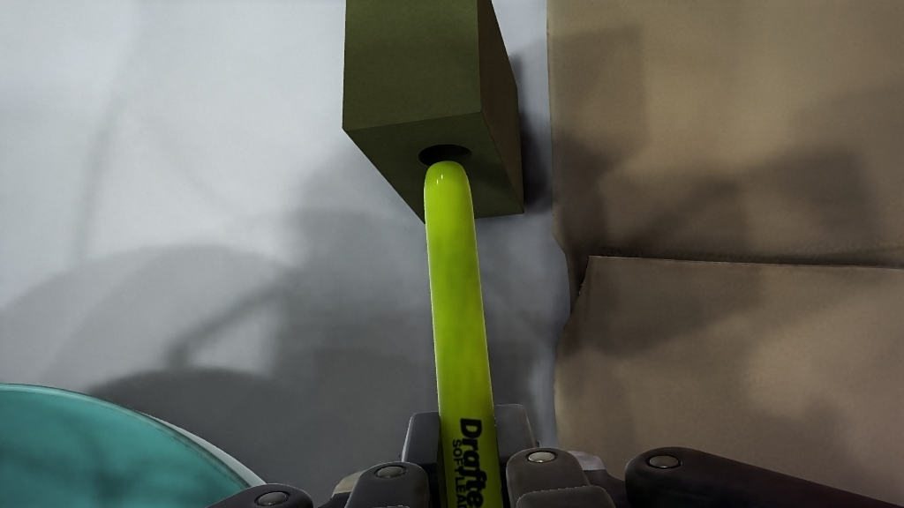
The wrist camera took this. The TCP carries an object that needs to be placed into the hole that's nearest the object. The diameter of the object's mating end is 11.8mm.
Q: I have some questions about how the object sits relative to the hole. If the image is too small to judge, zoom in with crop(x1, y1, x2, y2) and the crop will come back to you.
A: crop(310, 130, 560, 380)
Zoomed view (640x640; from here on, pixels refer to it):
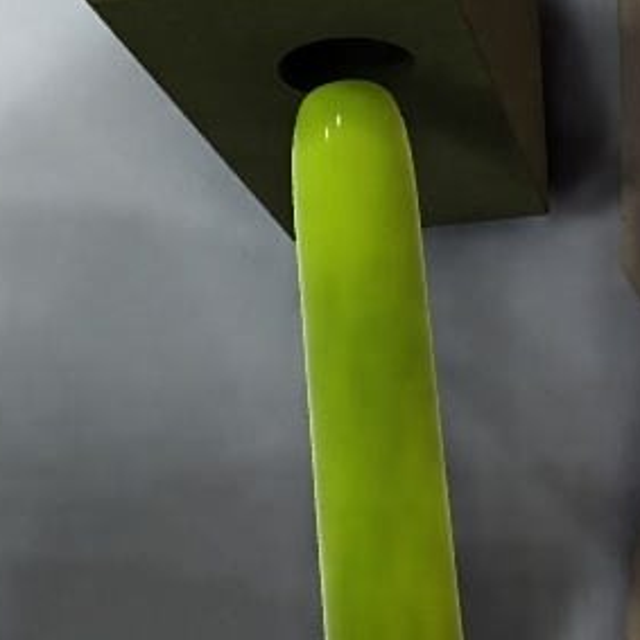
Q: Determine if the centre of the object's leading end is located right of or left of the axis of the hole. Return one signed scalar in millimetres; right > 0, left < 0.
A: 0
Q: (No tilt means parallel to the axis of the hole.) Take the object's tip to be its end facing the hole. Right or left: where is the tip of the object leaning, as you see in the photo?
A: left
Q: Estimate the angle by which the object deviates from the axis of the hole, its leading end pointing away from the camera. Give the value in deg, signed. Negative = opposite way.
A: 1
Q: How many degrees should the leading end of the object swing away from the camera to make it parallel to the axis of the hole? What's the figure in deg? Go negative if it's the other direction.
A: -1
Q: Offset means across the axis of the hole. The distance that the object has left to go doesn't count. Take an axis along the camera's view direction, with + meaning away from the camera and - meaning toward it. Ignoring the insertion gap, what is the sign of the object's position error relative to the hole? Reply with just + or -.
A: -
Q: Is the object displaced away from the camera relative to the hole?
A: No
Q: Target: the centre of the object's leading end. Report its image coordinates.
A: (346, 94)
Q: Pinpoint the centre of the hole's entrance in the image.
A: (348, 69)
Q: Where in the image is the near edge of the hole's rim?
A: (347, 37)
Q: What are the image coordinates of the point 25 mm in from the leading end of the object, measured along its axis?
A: (368, 340)
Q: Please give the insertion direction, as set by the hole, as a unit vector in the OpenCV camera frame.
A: [-0.02, -0.95, 0.30]
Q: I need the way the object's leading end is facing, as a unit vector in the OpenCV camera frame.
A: [-0.09, -0.95, 0.31]
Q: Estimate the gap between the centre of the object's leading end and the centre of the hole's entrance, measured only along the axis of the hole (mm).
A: 4
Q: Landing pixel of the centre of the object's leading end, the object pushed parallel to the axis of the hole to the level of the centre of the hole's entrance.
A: (345, 56)
